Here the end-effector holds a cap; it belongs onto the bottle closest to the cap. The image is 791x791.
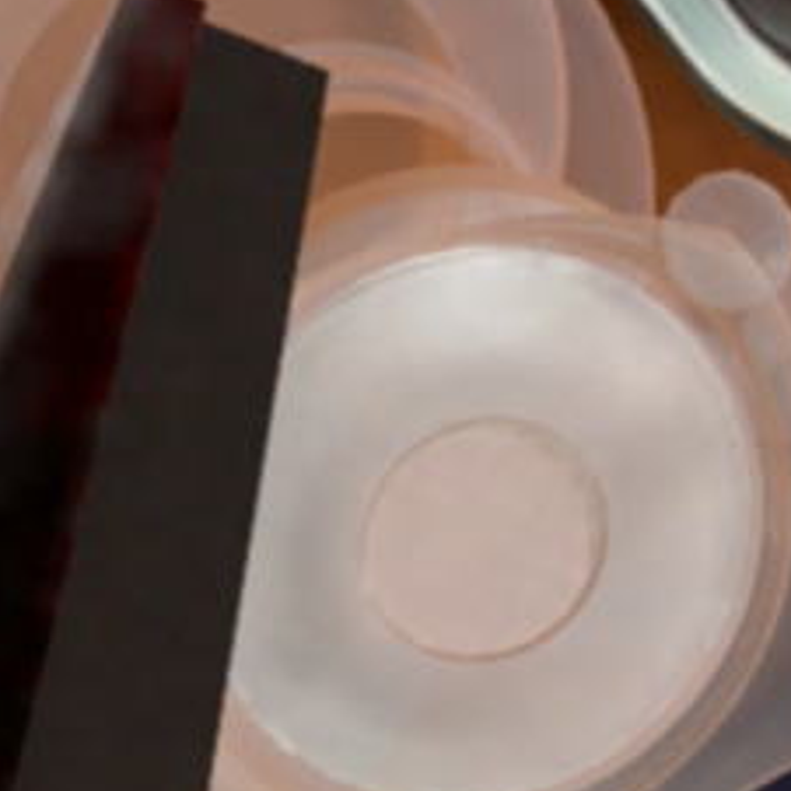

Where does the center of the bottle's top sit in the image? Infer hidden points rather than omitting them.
(351, 314)
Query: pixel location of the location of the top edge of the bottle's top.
(351, 83)
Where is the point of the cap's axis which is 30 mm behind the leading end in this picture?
(539, 659)
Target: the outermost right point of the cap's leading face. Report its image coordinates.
(722, 431)
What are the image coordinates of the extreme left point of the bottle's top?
(116, 333)
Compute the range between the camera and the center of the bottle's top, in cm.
17.1 cm
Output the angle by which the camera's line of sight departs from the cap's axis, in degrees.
23°
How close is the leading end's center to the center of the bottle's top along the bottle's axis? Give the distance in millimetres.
28.6 mm
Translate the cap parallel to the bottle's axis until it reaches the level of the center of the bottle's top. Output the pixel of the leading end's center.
(354, 338)
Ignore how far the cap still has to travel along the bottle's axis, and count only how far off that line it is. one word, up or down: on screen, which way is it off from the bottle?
down
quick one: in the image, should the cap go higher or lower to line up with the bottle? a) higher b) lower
a
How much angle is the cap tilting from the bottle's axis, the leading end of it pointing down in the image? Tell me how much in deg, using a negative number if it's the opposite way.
-3
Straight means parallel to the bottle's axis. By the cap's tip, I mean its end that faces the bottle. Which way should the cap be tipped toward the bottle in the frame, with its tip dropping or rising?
dropping
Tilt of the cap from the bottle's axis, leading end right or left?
right
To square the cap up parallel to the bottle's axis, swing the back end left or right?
right
